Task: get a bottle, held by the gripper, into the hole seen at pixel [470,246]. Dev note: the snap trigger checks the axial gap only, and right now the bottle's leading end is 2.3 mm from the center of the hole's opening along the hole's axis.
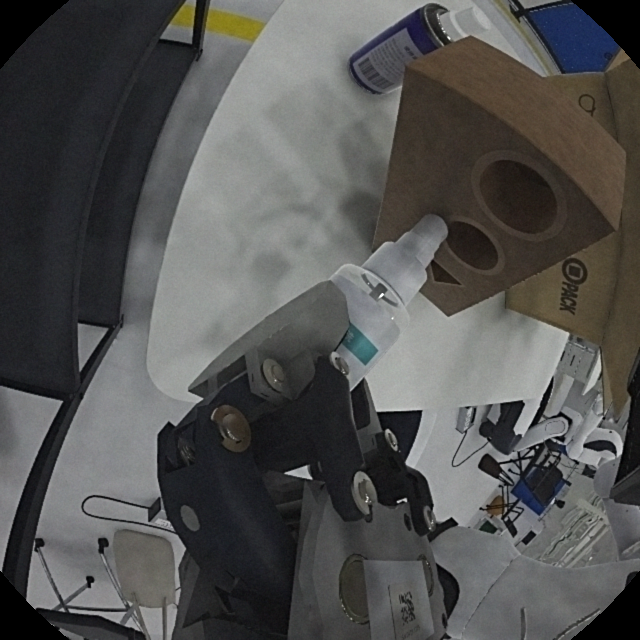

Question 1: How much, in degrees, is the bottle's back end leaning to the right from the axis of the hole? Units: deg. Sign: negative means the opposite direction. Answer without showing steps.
-1

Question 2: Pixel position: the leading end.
[437, 224]

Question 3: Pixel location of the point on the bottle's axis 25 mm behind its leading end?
[407, 258]

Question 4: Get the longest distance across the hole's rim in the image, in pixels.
64

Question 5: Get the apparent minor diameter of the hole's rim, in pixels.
35

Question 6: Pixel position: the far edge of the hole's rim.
[459, 258]

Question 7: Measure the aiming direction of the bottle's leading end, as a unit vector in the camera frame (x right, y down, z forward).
[0.68, -0.74, 0.05]

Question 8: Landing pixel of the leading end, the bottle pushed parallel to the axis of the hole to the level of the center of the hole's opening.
[439, 221]

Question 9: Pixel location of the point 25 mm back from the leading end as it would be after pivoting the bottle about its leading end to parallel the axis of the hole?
[408, 259]
